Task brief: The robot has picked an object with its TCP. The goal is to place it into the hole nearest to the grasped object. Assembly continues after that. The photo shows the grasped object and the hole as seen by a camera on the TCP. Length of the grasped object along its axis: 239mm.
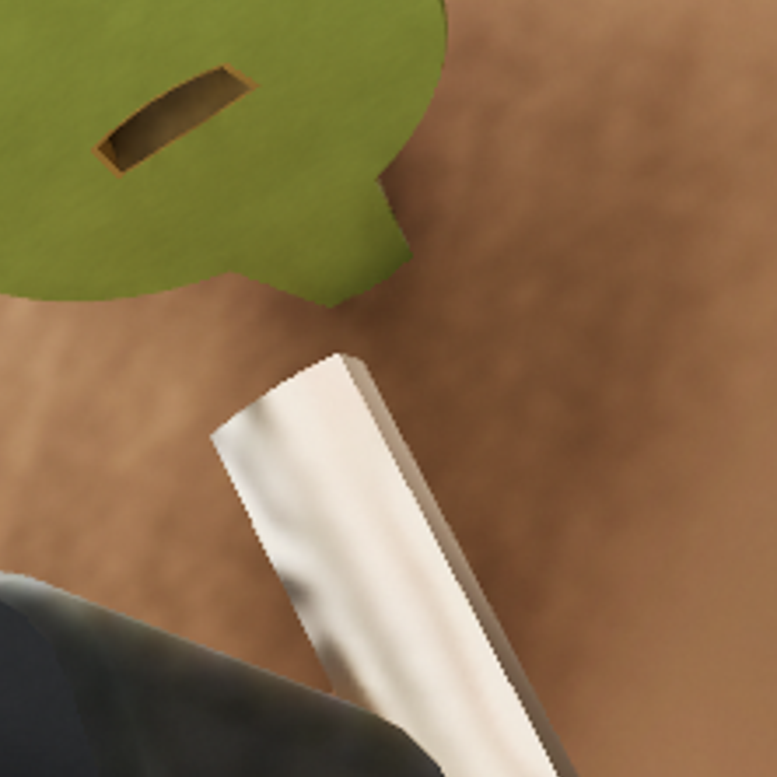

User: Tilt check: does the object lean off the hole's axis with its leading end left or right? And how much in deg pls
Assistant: 4.8° left
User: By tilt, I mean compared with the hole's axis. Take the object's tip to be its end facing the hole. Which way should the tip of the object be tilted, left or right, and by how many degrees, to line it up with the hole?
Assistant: Right, 4.8 degrees
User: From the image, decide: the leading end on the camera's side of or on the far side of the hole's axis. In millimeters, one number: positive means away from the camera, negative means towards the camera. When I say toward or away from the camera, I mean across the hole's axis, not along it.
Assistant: 0
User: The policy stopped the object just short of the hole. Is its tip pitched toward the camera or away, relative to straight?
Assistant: Its tip is pitched toward the camera.
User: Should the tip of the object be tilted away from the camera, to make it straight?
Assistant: Yes
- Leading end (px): [282, 398]
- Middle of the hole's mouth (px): [169, 116]
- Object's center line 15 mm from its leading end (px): [364, 562]
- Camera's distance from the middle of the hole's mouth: 20.5 cm
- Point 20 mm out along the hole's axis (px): [241, 300]
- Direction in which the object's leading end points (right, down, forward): [-0.44, -0.82, 0.37]
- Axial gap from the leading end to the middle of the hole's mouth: 30 mm
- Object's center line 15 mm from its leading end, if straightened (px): [344, 558]
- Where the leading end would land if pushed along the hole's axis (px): [170, 115]
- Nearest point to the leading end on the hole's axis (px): [280, 399]
